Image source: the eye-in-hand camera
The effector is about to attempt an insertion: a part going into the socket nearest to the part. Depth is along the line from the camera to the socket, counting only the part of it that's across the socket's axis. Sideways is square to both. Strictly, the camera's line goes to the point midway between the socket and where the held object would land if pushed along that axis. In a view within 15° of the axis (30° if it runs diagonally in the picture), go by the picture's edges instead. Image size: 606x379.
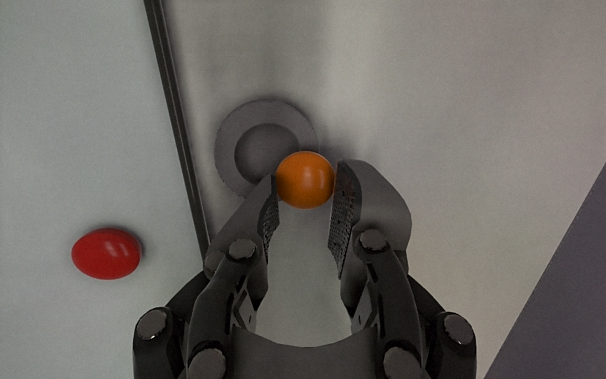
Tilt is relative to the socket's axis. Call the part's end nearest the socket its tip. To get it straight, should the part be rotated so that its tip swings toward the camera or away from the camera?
Toward the camera

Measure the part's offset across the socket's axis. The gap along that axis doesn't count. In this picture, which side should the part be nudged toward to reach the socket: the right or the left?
It should be nudged toward the left.

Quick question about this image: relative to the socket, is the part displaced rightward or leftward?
It's displaced rightward.

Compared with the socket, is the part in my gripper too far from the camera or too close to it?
It's too far from the camera.

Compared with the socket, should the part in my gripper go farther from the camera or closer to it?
It should go closer to the camera.

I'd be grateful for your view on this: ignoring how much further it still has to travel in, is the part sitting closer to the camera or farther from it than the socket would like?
farther

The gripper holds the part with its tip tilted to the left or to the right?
The tip is tilted to the right.

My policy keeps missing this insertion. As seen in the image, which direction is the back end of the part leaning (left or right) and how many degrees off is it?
Left, 11.4 degrees
